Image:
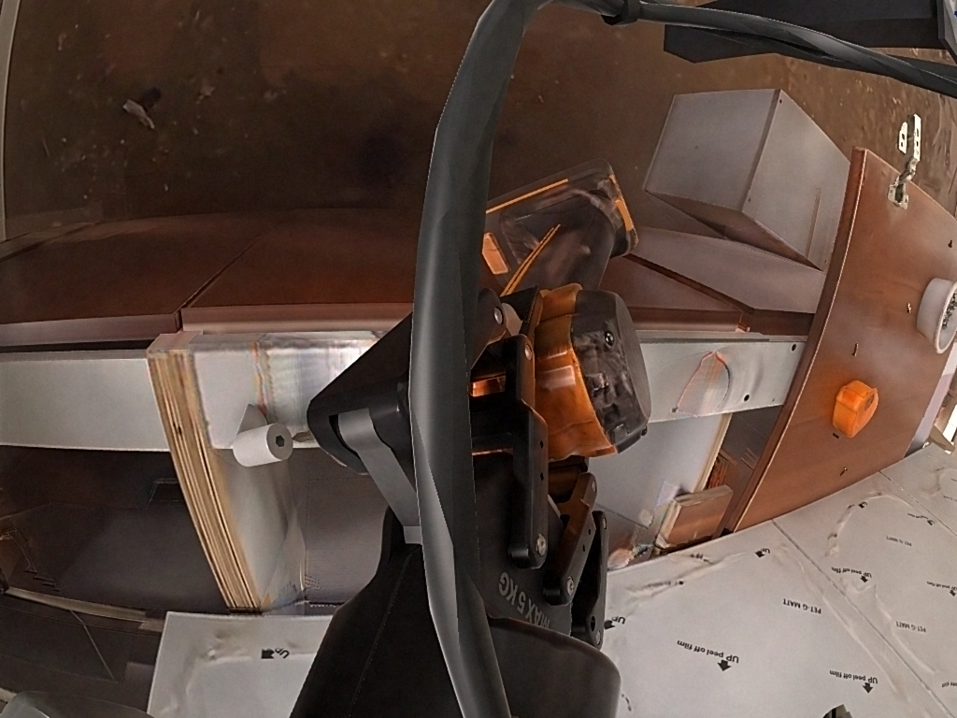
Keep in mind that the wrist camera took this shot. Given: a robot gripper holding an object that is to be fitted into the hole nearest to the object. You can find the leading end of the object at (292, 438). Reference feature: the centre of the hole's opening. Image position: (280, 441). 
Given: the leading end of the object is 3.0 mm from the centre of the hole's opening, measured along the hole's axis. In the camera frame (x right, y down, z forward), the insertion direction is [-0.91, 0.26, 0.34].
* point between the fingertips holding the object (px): (547, 351)
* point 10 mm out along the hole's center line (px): (291, 438)
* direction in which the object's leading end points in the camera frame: [-0.86, 0.25, 0.44]
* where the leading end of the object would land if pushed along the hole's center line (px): (289, 439)
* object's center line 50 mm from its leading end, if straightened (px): (357, 423)

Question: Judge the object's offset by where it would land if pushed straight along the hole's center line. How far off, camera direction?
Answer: 8.1 mm too far from the camera.

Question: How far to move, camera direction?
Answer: 8.1 mm toward the camera.

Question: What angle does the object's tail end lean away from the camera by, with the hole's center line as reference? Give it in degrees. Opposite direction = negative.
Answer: -6.6

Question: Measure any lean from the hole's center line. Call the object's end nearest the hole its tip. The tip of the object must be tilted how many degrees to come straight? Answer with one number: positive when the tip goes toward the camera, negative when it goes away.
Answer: +6.6°

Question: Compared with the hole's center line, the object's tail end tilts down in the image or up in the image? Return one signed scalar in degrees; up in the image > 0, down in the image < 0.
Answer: -0.6
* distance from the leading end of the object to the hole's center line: 8.1 mm
